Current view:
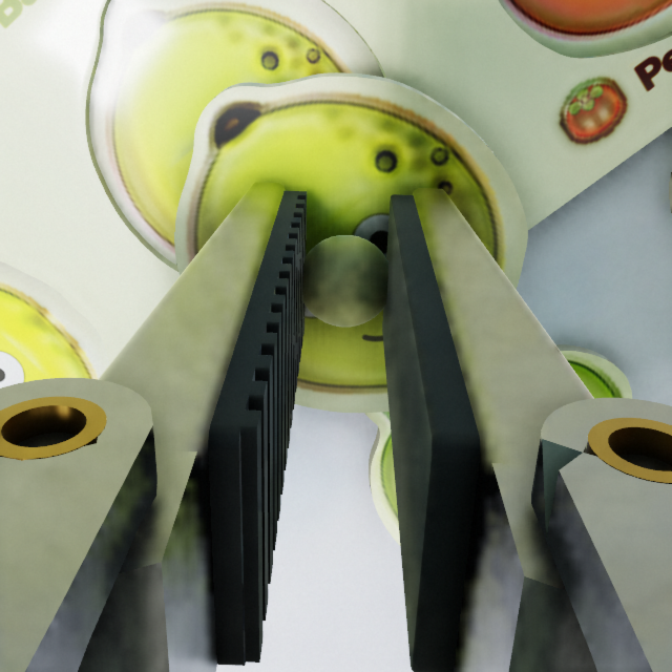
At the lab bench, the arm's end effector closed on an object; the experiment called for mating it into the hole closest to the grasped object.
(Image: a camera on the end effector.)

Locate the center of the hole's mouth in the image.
[242, 135]
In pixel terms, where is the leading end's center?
[347, 253]
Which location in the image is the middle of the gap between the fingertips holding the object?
[345, 268]
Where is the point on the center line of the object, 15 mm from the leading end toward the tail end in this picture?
[346, 292]
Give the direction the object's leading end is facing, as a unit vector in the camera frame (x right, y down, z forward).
[0.02, -0.44, 0.90]
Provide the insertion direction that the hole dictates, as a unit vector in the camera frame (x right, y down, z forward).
[-0.08, -0.35, 0.93]
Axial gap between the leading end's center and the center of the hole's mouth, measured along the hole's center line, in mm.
Unclear when looking along the axis: about 18 to 33 mm. A look from the side would help.
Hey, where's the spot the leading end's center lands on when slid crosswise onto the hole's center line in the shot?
[238, 155]
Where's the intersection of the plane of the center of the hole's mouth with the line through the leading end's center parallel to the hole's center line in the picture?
[334, 218]
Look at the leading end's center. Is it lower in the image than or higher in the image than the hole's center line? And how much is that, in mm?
lower, 14.2 mm
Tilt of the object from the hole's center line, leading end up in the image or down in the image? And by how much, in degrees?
up, 5 degrees
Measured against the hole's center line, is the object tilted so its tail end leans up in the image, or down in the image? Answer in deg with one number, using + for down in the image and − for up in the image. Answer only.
5
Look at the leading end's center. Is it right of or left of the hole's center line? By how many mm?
right, 15.3 mm
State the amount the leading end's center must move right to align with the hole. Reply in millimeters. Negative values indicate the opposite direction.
-15.3
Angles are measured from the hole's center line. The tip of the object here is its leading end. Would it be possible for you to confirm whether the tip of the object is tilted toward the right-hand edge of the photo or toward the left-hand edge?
It is tilted toward the right-hand edge.
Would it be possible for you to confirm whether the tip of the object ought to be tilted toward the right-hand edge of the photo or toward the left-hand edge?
It ought to be tilted toward the left-hand edge.
